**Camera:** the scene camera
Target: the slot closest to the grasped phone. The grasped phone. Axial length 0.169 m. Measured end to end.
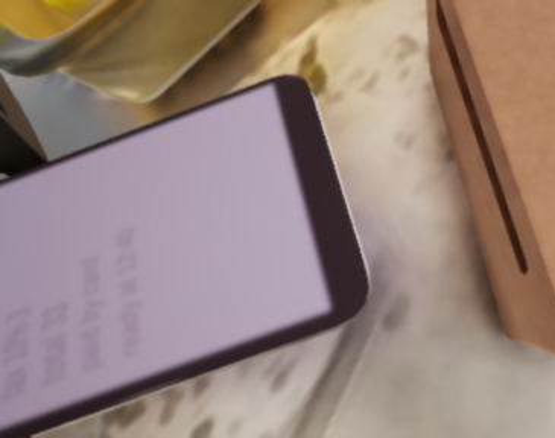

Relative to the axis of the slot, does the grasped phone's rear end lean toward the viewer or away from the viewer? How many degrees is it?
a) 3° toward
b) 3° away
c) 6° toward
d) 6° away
c
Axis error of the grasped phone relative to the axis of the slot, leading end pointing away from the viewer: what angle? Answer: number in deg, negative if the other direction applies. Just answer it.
6
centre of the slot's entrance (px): (472, 117)
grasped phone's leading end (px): (338, 173)
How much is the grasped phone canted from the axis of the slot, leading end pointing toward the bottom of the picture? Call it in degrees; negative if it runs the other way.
-6
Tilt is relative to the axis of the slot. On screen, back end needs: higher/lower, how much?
Higher, 6°
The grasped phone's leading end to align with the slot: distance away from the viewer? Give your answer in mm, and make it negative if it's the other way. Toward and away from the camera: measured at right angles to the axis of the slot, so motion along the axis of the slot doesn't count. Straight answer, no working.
-3.2
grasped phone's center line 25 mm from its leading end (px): (250, 206)
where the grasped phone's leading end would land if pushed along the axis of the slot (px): (473, 140)
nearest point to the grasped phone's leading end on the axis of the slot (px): (330, 154)
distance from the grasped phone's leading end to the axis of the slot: 6.1 mm
